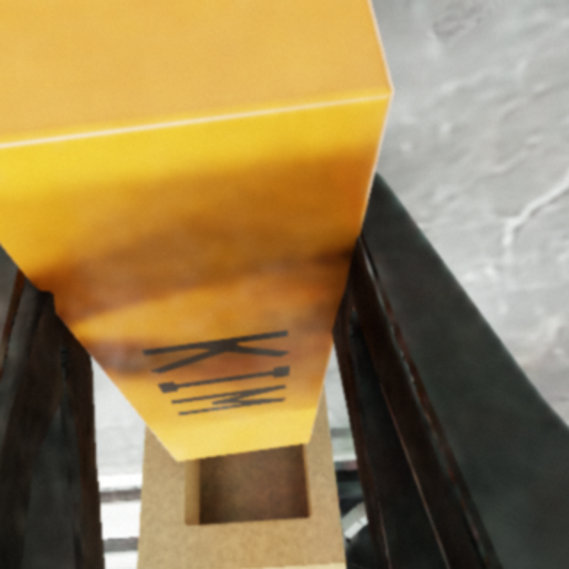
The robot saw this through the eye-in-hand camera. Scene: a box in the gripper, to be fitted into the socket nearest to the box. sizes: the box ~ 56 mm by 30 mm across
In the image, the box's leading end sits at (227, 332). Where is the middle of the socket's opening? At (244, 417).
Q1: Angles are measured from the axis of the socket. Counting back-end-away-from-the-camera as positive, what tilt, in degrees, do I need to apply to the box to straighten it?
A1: 16 degrees
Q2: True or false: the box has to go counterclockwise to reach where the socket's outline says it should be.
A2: False.
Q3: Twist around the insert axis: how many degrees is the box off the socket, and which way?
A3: 4°, counterclockwise
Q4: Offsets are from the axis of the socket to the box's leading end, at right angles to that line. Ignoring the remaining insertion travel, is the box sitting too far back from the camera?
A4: Yes.
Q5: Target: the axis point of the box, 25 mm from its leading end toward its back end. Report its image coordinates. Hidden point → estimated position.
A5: (219, 291)
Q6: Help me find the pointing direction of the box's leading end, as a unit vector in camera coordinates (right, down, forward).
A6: [0.03, 0.38, 0.92]
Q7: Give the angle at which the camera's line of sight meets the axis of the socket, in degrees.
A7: 29
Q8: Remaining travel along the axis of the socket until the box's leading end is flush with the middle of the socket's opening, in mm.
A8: 38.6 mm
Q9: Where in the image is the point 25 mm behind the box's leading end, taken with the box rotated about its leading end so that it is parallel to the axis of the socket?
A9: (215, 261)
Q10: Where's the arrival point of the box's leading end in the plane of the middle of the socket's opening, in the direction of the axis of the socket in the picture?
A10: (241, 413)
